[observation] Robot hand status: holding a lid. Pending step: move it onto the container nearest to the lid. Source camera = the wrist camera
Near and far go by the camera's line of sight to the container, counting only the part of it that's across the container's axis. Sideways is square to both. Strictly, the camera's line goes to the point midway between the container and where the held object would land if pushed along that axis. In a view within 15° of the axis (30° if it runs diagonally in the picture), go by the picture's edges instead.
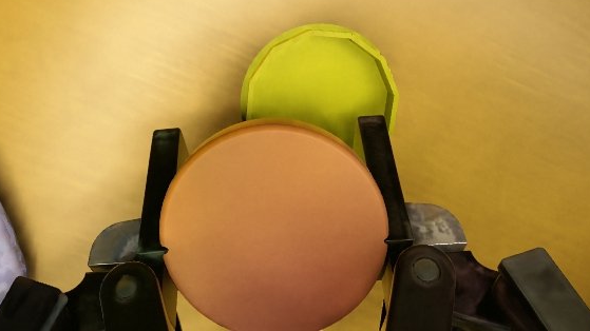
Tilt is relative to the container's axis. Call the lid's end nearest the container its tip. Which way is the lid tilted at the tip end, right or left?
Right

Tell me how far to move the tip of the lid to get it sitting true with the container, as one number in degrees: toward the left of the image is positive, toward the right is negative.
4°

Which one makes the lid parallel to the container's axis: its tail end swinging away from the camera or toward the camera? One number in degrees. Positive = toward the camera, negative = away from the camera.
-3

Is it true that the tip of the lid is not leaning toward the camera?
Yes

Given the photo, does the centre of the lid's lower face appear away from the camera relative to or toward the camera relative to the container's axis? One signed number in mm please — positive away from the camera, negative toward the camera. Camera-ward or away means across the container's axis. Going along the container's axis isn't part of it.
+13.3

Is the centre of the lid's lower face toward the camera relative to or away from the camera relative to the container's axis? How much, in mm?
13.3 mm away

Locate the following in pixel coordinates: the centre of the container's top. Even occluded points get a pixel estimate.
[322, 108]

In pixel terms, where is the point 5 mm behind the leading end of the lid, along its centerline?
[273, 230]

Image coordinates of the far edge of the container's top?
[350, 174]

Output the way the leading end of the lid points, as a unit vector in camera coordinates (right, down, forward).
[0.04, -0.22, 0.97]

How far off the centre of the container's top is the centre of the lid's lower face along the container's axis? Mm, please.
Can't tell exactly when looking along the axis: roughly 28 to 43 mm. A side view would help.

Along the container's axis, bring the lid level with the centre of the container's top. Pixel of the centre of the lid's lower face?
[266, 180]
